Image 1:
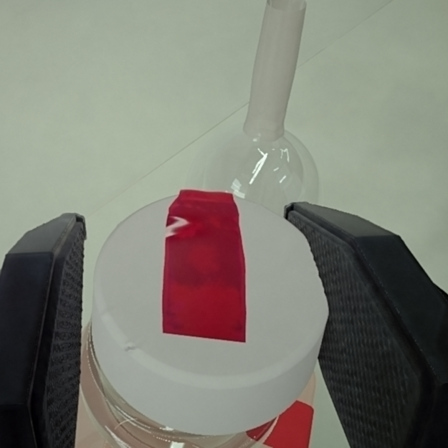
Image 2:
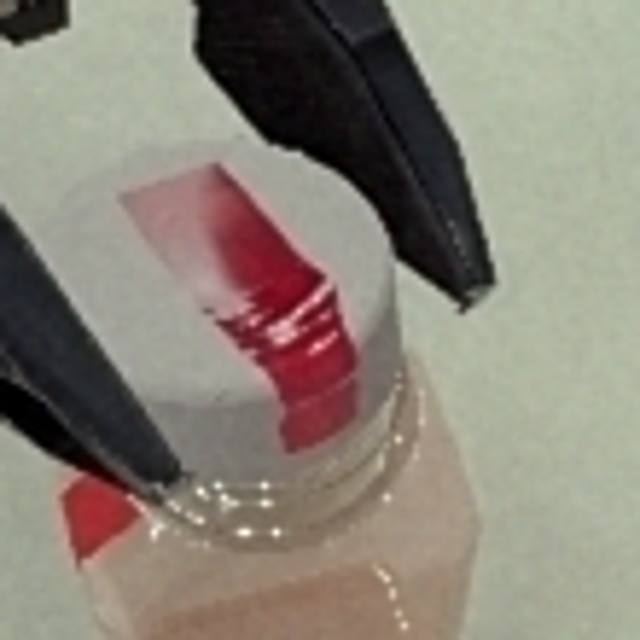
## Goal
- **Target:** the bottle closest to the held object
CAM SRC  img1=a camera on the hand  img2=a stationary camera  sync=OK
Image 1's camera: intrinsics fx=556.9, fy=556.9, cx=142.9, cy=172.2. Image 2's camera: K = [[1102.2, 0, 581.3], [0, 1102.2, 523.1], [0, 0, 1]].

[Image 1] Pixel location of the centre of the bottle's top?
(185, 323)

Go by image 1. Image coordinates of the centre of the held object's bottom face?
(204, 320)

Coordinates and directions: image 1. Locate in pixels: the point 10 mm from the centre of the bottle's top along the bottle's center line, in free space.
(188, 290)

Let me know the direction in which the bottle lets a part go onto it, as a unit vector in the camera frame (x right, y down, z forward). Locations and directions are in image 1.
[0.00, 0.73, 0.68]

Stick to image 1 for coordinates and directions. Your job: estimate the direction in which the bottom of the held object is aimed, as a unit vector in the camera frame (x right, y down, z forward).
[0.01, 0.72, 0.69]

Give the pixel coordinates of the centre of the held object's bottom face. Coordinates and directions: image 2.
(230, 342)

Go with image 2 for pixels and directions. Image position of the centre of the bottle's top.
(257, 343)

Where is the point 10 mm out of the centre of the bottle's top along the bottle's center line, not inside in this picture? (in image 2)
(251, 288)

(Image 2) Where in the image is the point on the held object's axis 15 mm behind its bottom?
(216, 253)

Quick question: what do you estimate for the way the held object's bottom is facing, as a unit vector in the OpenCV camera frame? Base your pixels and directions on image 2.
[-0.17, 0.50, 0.85]

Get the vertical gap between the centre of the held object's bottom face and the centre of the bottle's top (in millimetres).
1.9 mm

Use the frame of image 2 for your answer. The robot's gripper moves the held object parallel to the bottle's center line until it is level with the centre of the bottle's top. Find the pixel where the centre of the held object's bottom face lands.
(231, 352)

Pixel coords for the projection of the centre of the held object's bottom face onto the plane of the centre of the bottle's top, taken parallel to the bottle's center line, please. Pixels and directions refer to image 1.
(203, 326)

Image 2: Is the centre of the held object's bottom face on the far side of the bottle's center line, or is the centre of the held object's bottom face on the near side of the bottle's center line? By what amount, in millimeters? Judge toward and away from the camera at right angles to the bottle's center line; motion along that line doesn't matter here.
Near side, 1.0 mm

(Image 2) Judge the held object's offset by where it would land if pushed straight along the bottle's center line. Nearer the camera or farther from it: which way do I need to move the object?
Farther from it.

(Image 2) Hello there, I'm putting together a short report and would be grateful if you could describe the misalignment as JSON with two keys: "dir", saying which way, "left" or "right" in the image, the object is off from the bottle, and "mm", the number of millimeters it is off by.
{"dir": "left", "mm": 3.1}

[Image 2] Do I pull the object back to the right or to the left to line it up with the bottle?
right

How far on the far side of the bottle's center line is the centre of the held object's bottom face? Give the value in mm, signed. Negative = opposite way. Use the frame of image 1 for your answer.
-0.2
